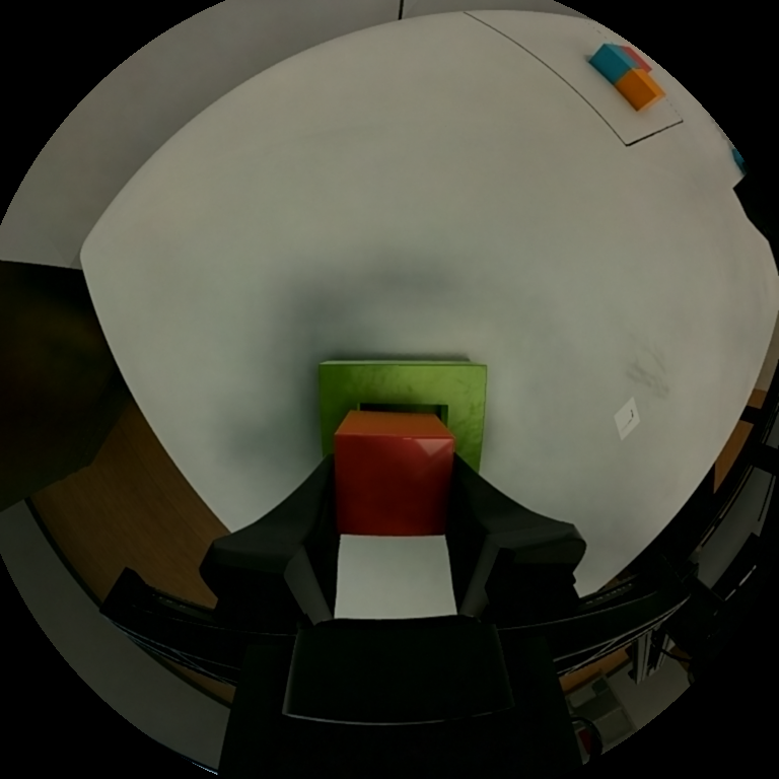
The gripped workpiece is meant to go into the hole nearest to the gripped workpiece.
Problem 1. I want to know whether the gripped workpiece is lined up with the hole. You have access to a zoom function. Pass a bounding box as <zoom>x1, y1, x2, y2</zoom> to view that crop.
<zoom>290, 340, 480, 530</zoom>
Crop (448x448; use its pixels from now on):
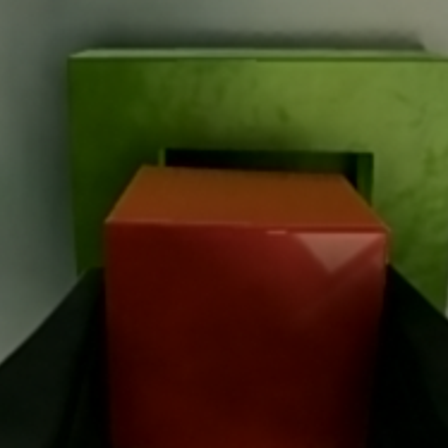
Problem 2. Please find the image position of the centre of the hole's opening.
(265,251)
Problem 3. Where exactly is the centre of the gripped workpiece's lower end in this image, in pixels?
(239,266)
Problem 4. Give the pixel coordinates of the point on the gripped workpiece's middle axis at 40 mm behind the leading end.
(244,353)
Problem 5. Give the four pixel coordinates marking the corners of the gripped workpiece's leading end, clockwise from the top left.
(139,165), (344,170), (330,355), (140,351)
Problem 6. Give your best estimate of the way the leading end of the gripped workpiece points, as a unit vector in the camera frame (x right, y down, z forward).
[-0.01, -0.11, 0.99]
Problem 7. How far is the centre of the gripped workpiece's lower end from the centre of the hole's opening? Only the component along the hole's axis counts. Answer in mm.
8.8 mm
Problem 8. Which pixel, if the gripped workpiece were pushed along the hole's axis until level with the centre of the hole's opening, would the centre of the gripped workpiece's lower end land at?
(238,251)
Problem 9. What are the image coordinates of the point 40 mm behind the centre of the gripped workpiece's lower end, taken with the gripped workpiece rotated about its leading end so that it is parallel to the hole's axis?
(247,364)
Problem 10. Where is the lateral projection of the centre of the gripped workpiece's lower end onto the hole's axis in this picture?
(268,266)
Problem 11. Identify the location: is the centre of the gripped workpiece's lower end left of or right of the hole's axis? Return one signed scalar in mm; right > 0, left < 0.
-5.8
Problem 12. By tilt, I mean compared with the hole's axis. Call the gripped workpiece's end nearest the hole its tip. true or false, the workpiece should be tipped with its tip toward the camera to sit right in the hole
true
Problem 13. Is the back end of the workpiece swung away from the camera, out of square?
No
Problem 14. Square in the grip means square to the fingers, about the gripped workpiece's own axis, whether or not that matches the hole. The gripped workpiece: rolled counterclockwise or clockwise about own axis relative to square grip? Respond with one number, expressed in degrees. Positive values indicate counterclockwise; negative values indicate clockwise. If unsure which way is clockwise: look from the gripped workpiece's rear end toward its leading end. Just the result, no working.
-3
